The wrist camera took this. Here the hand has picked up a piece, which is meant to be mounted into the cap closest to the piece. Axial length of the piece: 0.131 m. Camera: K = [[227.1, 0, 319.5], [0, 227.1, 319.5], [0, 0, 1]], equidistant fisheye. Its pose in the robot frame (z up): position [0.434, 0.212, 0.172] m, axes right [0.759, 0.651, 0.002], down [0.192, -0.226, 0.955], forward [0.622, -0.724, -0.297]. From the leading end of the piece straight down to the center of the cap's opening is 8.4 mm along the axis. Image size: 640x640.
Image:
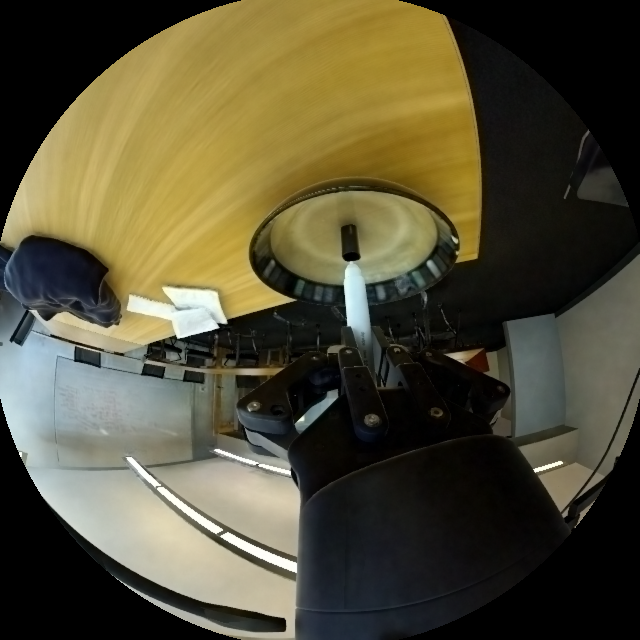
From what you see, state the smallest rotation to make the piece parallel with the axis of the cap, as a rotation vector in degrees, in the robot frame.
[9, 7, 0]

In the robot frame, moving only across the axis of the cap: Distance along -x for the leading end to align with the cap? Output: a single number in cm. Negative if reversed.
-0.3

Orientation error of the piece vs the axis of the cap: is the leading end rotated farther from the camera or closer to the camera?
farther

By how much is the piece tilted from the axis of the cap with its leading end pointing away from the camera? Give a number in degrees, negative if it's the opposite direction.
12

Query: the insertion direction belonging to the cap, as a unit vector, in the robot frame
[0.00, 0.00, -1.00]

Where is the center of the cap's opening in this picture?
(351, 256)

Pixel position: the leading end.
(351, 261)

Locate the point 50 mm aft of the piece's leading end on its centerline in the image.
(356, 305)

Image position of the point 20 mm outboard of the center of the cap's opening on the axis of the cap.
(352, 274)

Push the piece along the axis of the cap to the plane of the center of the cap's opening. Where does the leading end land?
(350, 254)

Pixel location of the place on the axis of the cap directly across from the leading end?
(351, 264)
